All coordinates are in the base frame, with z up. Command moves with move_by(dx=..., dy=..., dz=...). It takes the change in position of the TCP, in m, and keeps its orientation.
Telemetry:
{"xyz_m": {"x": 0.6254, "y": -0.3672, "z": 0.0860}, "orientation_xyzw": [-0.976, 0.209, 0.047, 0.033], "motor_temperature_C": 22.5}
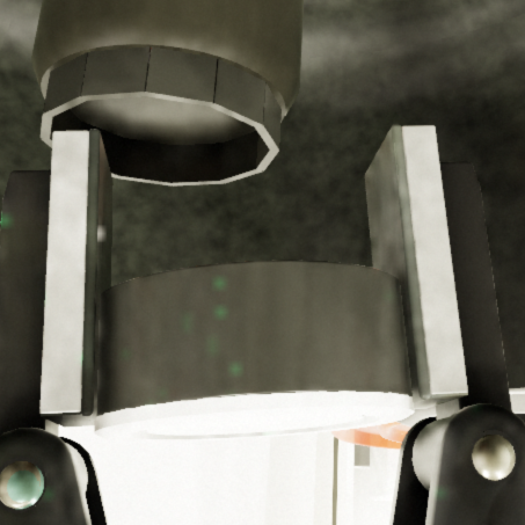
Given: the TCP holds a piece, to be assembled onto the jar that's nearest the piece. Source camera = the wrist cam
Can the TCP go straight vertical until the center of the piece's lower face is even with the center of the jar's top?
move_by(dx=0.0000, dy=0.0000, dz=-0.0227)

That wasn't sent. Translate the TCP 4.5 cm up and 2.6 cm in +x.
move_by(dx=0.0260, dy=0.0000, dz=0.0450)

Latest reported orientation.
[-0.976, 0.209, 0.047, 0.033]
